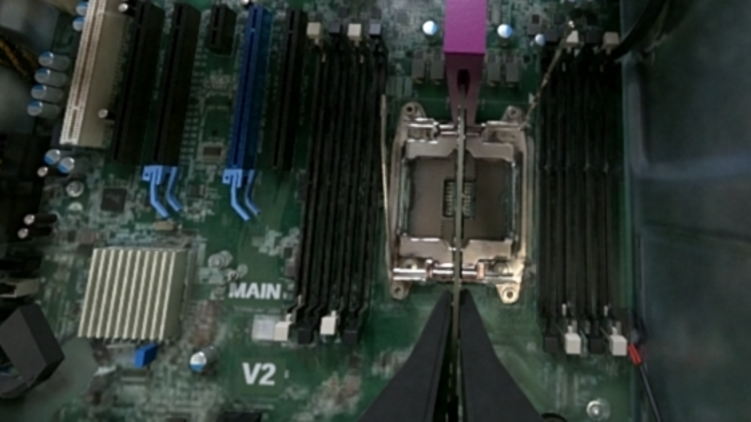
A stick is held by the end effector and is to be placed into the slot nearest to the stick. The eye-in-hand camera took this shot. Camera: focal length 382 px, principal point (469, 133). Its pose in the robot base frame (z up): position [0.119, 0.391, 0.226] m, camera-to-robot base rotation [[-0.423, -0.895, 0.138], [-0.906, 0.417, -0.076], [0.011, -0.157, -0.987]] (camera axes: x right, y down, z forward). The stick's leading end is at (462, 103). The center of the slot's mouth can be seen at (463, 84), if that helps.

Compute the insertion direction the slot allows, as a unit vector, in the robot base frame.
[0.89, -0.46, 0.00]
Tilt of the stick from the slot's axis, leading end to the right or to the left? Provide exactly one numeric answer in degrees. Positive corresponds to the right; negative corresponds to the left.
0
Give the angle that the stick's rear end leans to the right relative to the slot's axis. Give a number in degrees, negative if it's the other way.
0
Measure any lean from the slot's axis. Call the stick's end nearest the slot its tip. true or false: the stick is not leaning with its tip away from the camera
false
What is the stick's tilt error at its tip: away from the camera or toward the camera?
The tip is off by 10° away from the camera.
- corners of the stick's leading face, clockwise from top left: (460, 84), (465, 84), (464, 119), (460, 119)
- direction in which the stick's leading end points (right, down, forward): [0.02, -0.95, 0.32]
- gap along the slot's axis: 6.1 mm
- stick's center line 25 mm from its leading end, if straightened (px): (459, 176)
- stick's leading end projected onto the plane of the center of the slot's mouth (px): (463, 86)
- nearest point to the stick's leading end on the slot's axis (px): (462, 102)
